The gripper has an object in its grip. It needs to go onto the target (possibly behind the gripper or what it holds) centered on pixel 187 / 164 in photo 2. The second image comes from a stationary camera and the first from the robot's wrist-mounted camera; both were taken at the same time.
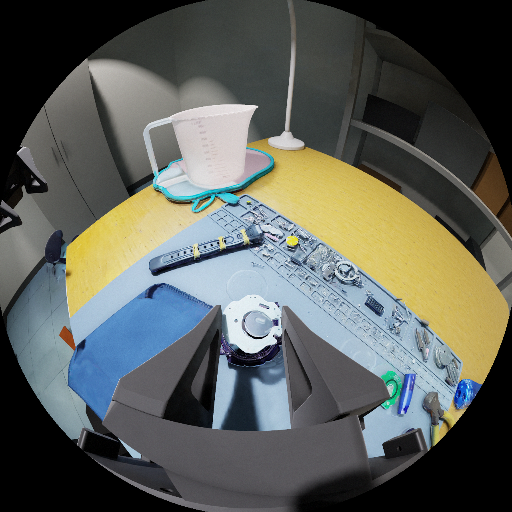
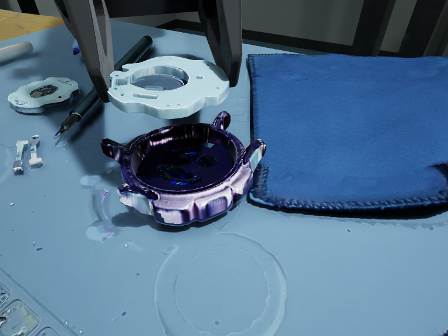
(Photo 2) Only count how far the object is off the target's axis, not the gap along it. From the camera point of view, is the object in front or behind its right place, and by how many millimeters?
Behind, 1.4 mm
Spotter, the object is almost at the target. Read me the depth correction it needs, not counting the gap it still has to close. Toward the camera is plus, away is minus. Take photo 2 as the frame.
+1.4 mm
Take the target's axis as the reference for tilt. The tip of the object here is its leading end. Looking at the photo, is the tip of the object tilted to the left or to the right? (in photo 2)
To the left.
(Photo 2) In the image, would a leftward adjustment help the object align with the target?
No
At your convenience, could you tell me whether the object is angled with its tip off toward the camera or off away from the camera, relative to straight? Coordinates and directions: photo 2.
Away
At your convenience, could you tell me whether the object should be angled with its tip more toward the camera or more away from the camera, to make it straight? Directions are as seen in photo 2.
Toward
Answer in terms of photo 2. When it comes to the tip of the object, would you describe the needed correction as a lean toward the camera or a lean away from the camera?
Toward
